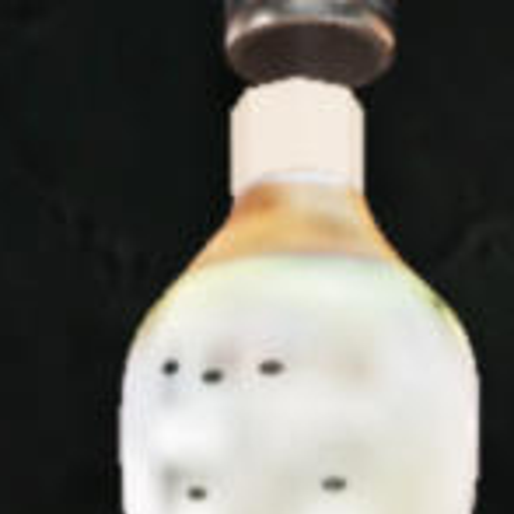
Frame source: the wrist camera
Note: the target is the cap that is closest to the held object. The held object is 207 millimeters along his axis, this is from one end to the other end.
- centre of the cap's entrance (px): (309, 59)
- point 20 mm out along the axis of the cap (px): (307, 172)

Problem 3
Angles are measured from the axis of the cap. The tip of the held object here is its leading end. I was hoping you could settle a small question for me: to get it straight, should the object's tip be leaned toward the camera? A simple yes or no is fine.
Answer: Yes

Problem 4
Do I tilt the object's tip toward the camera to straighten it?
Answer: Yes.
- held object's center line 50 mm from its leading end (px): (298, 375)

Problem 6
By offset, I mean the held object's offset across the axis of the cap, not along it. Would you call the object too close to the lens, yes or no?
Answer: No

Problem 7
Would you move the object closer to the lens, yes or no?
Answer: Yes
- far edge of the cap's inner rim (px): (308, 87)

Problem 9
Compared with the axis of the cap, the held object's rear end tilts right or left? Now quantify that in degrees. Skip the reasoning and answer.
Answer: right, 1 degree
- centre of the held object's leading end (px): (297, 111)
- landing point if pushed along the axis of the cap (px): (298, 64)
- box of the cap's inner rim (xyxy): [239, 24, 380, 87]
